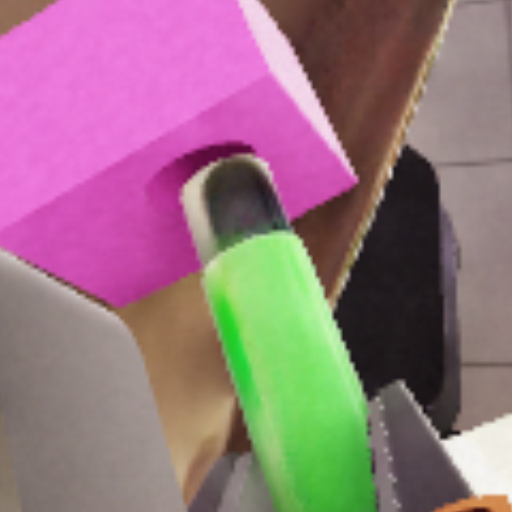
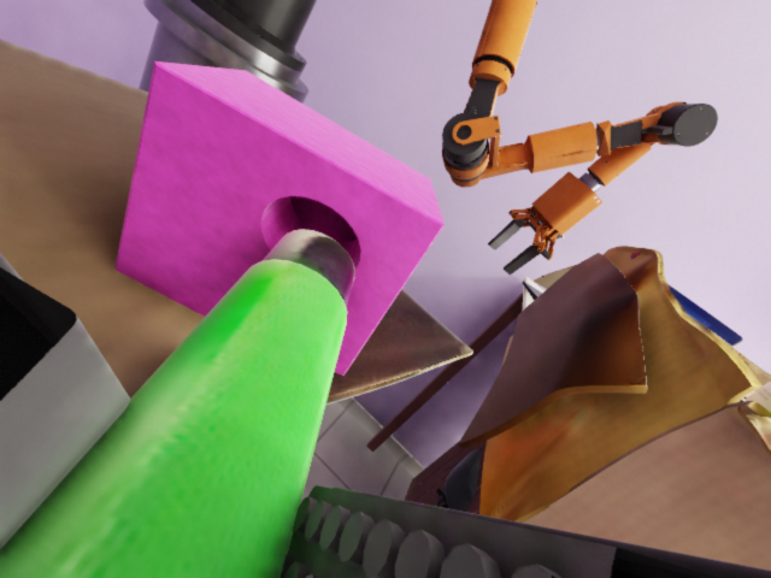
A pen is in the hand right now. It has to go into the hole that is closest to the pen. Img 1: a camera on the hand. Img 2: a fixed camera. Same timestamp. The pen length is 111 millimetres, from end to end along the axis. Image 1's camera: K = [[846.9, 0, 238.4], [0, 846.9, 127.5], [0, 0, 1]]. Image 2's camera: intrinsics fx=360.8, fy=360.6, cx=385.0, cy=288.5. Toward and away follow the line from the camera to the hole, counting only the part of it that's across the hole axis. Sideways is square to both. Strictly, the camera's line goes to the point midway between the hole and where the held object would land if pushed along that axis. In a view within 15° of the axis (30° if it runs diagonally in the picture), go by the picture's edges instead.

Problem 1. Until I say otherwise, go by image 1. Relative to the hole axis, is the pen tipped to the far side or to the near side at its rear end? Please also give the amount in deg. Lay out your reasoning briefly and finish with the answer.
If it were straight, the pen would be seen about 57° from end-on
It's seen about 56° from end-on
Its rear end leans 57 - 56 = 1° to the near side, so its leading end points to the far side
Answer: 1° to the near side

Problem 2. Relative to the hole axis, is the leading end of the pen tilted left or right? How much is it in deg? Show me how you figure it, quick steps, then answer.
Leading end at x=221, y=176
50 mm back along its center line: x=303, y=405
If it were straight, that would be at x=309, y=404
The difference has a component of 6.3 px left
At about 5.84 px/mm, that's 6.3 / 5.84 = 1.1 mm
Its rear end leans asin(1.1 / 50) = 1° that way, so its leading end points right
Answer: 1° right

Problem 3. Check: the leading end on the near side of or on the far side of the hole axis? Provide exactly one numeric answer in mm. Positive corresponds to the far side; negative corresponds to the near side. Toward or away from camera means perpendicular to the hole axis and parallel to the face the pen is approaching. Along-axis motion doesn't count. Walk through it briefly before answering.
Image 1: leading end at x=221, y=176, hole at x=200, y=176
Image 2: leading end at x=319, y=257, hole at x=311, y=241
Let g be the gap along the axis, d the offset away from image 1's camera, and s the offset to the right in image 1
s ≈ 3.9 mm
In image 1 it looks 1.4 mm out along the axis: 0.84 g + 0.55 d - 0.01 s = 1.4
In image 2 it looks 2.4 mm out along the axis: 0.43 g + 0.88 d + 0.19 s = 2.4
Solving: g = 0.7 mm, d = 1.5 mm
Answer: +1.5
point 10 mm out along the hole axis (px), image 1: x=215, y=216
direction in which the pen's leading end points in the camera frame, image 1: [-0.29, -0.75, 0.59]
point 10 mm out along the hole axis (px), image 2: x=301, y=258
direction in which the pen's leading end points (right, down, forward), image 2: [0.05, -0.47, 0.88]
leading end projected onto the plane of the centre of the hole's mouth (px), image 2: x=320, y=256
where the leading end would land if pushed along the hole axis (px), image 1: x=220, y=173

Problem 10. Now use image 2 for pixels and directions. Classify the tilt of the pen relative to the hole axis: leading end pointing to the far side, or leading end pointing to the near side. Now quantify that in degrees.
1° to the far side

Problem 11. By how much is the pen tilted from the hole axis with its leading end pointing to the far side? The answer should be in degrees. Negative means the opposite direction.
+1

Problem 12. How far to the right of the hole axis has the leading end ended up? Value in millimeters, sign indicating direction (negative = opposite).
+3.4

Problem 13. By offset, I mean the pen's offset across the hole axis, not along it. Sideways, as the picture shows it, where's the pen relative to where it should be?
Too far right
